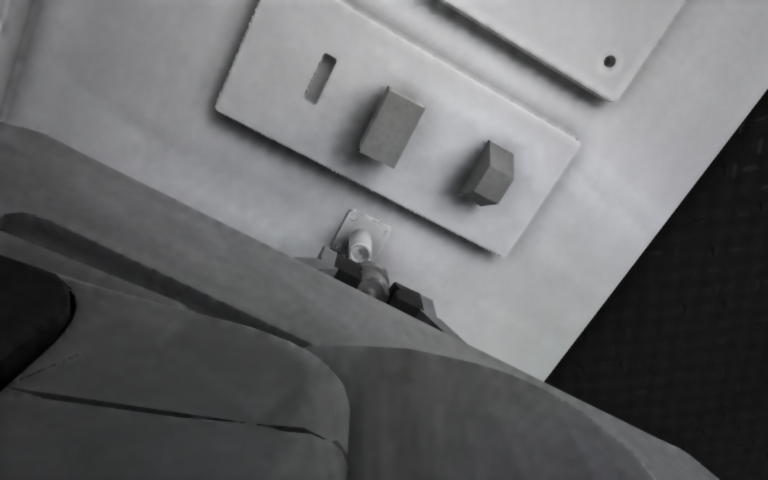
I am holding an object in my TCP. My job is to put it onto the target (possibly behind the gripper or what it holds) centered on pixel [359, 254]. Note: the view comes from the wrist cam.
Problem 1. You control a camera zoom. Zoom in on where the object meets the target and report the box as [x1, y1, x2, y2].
[290, 210, 410, 330]
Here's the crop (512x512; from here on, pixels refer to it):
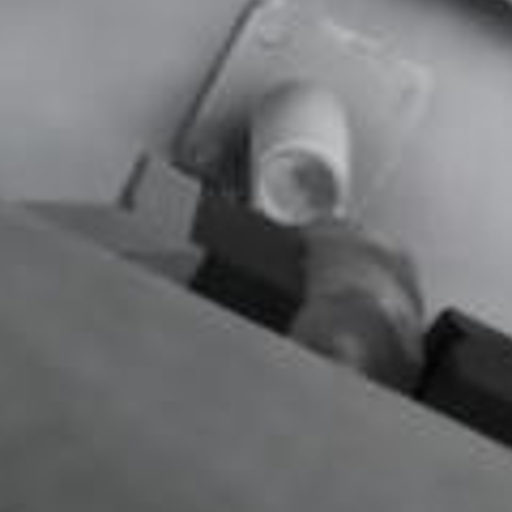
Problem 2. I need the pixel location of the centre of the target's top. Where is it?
(298, 190)
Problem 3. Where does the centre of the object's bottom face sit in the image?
(337, 302)
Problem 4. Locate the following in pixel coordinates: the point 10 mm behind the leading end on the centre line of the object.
(336, 346)
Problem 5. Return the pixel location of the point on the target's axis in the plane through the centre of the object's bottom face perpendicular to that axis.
(298, 197)
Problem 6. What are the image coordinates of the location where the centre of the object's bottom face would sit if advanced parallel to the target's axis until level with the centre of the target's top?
(336, 295)
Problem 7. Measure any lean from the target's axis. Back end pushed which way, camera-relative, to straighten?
Away from the camera.
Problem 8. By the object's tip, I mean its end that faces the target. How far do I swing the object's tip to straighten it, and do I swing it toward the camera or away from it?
5°, toward the camera
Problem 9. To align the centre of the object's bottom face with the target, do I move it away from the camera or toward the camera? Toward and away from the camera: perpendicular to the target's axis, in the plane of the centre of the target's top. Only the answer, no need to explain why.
toward
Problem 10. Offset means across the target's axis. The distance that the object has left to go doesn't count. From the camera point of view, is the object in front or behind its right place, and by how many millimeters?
Behind, 10 mm
